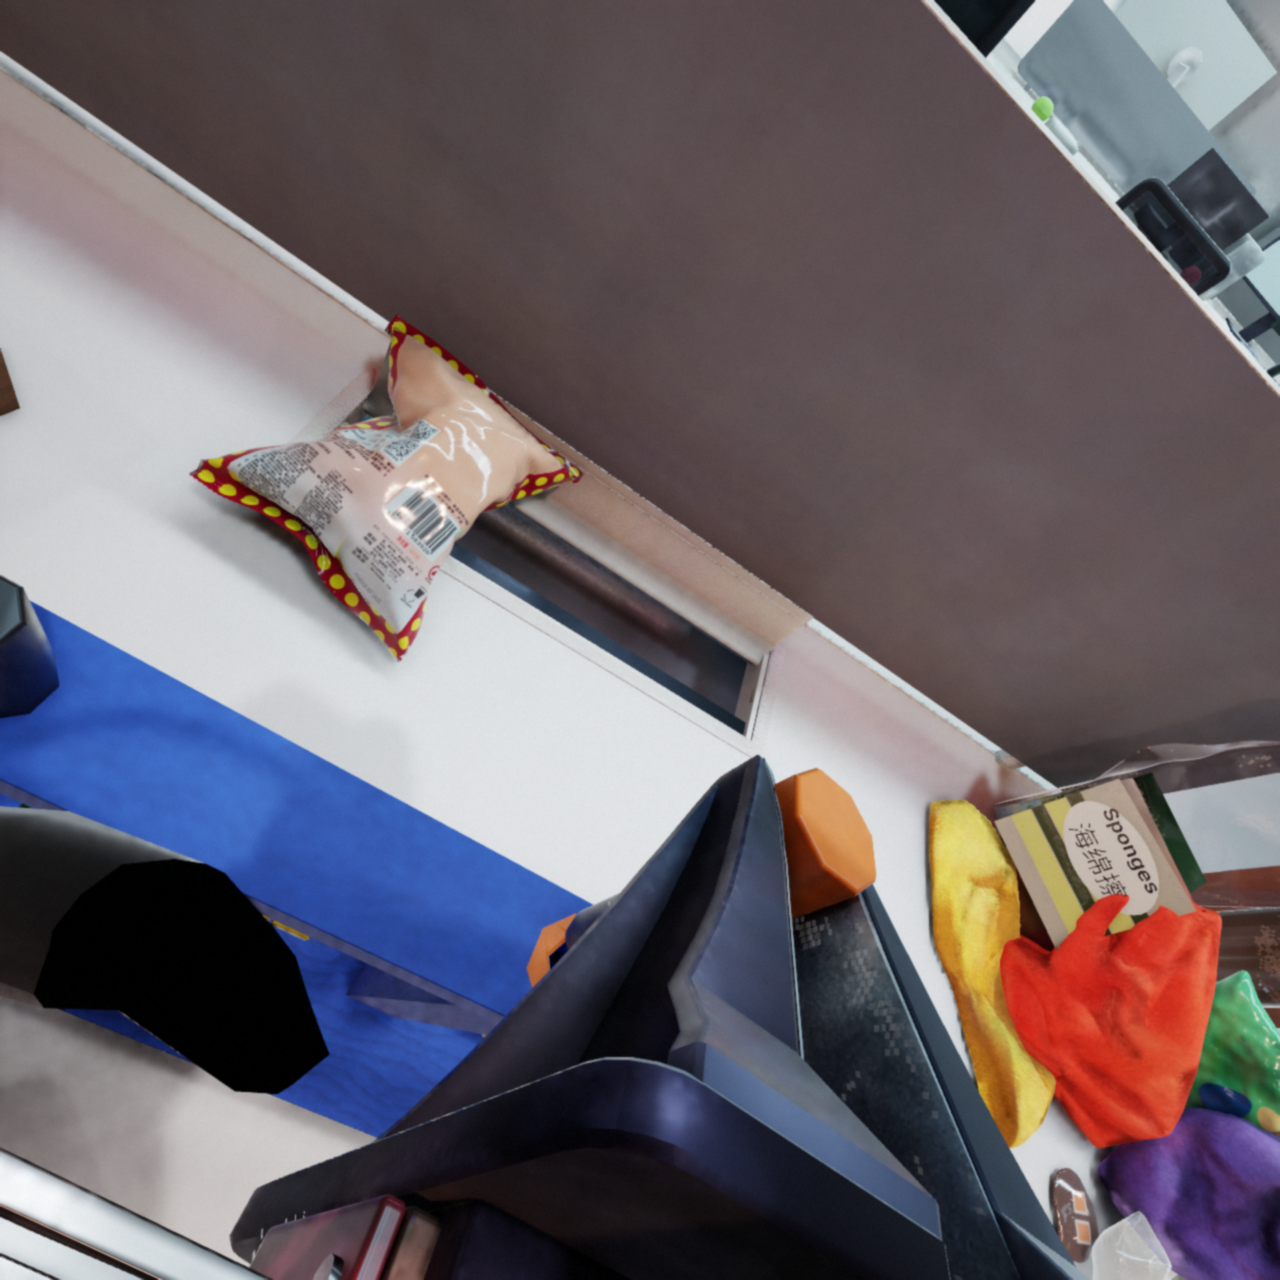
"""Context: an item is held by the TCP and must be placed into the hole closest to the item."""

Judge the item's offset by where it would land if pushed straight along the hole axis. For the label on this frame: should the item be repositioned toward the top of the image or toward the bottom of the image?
Bottom
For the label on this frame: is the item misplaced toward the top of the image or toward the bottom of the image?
Top
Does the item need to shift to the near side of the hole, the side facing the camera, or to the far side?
far
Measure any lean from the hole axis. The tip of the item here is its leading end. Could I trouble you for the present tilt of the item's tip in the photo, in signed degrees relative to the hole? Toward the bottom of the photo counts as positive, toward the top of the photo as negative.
+11°
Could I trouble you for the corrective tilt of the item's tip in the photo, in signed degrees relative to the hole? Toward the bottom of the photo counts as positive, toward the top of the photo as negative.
-11°
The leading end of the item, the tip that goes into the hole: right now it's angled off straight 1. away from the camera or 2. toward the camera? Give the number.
2
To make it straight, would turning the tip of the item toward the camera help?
No
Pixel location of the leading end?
(576, 939)
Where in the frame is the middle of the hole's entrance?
(573, 967)
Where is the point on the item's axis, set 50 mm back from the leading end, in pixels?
(746, 866)
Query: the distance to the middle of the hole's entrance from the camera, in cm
17.4 cm
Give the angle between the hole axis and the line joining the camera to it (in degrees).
25 degrees
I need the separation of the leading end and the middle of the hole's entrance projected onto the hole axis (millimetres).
13.9 mm
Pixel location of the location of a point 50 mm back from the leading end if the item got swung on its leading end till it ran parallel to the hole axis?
(709, 923)
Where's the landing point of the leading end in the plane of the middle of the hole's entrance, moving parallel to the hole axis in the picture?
(551, 942)
